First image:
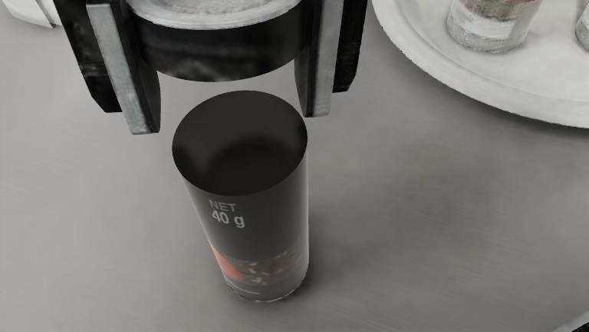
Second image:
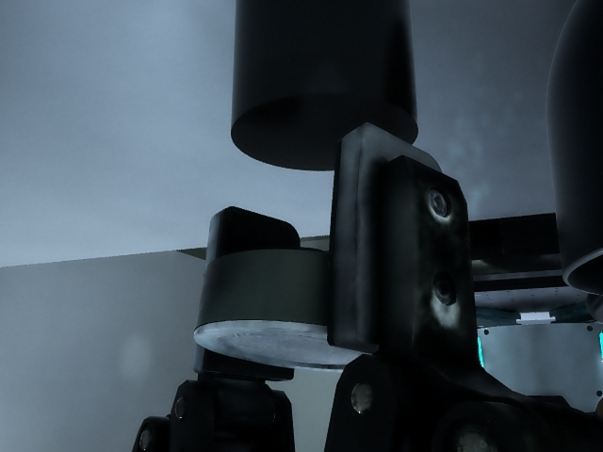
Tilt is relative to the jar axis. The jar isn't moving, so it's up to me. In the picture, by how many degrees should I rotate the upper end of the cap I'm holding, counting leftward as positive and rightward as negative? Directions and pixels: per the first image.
3.5°
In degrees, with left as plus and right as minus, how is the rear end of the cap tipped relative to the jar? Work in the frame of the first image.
-3.5°
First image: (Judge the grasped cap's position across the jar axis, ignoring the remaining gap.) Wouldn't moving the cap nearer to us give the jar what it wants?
Yes
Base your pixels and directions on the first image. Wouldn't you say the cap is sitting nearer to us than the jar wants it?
No
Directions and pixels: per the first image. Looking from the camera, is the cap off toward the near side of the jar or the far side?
Far side
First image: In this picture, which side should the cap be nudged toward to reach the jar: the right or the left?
It should be nudged toward the left.
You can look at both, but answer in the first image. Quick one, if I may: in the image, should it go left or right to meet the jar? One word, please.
left
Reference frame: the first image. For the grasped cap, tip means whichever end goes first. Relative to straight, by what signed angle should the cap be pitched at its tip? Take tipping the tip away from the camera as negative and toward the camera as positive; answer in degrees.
-9.8°
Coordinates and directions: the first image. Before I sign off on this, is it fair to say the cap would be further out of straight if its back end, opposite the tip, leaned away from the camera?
Yes
